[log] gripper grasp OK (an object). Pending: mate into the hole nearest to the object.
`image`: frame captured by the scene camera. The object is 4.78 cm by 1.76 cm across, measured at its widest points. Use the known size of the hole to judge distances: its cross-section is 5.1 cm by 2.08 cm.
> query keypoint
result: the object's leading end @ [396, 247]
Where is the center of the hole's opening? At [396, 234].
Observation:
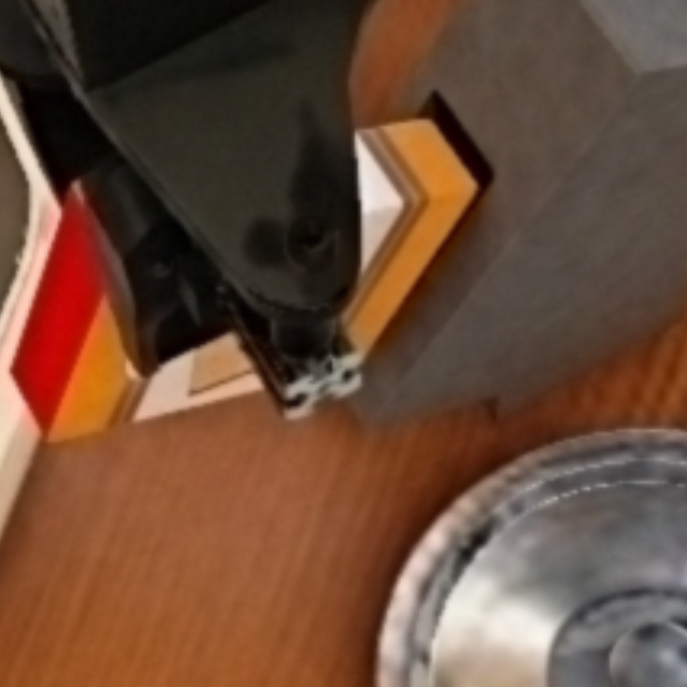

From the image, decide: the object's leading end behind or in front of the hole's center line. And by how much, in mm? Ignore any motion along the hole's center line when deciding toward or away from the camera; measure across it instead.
Behind, 0.1 mm
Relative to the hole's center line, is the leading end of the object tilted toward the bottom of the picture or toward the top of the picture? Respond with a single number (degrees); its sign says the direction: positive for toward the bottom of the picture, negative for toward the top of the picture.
0
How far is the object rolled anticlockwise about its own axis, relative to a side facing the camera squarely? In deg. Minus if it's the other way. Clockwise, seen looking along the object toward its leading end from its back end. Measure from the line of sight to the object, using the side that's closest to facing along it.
+35
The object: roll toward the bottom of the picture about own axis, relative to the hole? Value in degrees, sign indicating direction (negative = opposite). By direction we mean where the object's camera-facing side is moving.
-1
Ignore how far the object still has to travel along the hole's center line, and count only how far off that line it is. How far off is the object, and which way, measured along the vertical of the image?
2.5 mm toward the bottom
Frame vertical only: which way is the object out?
Toward the bottom
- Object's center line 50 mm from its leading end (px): [171, 297]
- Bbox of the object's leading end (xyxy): [322, 114, 484, 364]
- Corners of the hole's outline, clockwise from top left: [434, 86], [497, 175], [362, 361], [313, 282]
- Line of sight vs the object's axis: 50 degrees
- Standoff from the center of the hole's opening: 0.4 mm
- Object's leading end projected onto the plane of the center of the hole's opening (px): [397, 247]
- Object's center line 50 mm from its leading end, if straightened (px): [172, 296]
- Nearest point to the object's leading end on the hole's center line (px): [394, 234]
